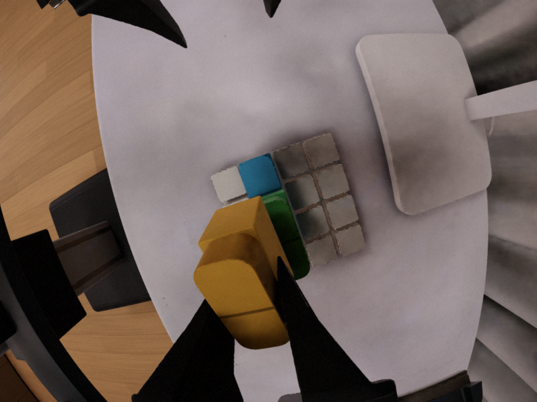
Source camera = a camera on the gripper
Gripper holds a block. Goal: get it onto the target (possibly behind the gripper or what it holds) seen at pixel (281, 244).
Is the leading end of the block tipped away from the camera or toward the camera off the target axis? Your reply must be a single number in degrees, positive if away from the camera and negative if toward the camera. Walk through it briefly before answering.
If it were straight, the block would be seen about 18° from end-on
It's seen about 33° from end-on
Its rear end leans 33 - 18 = 15° away from the camera, so its leading end points toward the camera
Answer: -15
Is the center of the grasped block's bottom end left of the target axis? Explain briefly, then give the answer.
Leading end at [256, 245], target at [281, 244]
Gap along the axis ≈ 10.8 mm
Pushed straight on, it lands at [257, 240]
Its miss has a component of 23.5 px left
Scale that way ≈ 1.49 px/mm
Offset = 23.5 / 1.49 = 15.8 mm
Answer: yes
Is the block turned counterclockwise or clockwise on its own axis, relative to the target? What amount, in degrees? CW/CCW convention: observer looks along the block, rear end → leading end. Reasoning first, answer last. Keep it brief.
Across its leading end, its midline runs from [235, 251] to [278, 238]
Matched to the target, that would run from [235, 251] to [278, 238]
So it's rolled about 0°
Answer: 0°
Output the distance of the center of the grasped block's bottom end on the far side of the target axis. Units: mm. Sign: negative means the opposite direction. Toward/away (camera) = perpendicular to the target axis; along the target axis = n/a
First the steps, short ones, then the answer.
Leading end at [256, 245], target at [281, 244]
Gap along the axis ≈ 10.8 mm
Pushed straight on, it lands at [257, 240]
Its miss has a component of 3.9 px toward the camera
Scale that way ≈ 1.41 px/mm
Offset = 3.9 / 1.41 = 2.8 mm
Answer: -2.8
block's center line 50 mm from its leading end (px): [246, 302]
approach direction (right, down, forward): [0.01, -0.14, 0.99]
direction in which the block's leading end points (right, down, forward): [0.05, -0.38, 0.92]
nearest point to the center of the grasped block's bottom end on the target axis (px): [281, 249]
